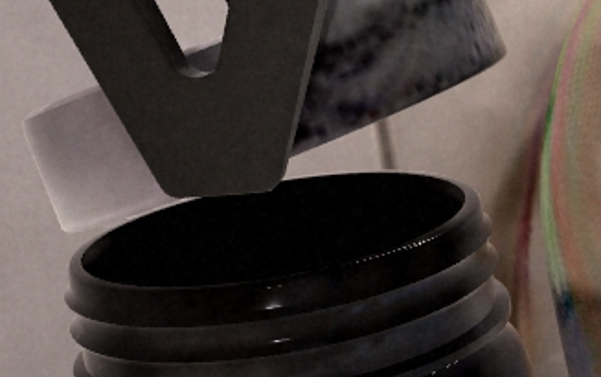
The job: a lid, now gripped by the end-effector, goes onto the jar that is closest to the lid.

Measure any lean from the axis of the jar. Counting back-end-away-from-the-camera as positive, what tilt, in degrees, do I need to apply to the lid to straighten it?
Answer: -8.1 degrees

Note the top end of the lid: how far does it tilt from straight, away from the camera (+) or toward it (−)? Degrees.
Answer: 8.1°

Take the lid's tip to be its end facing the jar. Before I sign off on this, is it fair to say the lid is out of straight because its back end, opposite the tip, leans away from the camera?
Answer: Yes

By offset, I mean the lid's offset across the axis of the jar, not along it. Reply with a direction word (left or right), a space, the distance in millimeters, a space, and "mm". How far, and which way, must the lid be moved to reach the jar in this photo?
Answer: left 3.7 mm

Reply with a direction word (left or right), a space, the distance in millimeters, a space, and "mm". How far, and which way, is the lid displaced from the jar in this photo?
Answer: right 3.7 mm

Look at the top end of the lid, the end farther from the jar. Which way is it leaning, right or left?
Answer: Left

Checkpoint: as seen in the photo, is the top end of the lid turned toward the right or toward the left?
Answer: left

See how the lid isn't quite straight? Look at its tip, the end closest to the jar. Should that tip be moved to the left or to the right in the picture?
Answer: Left
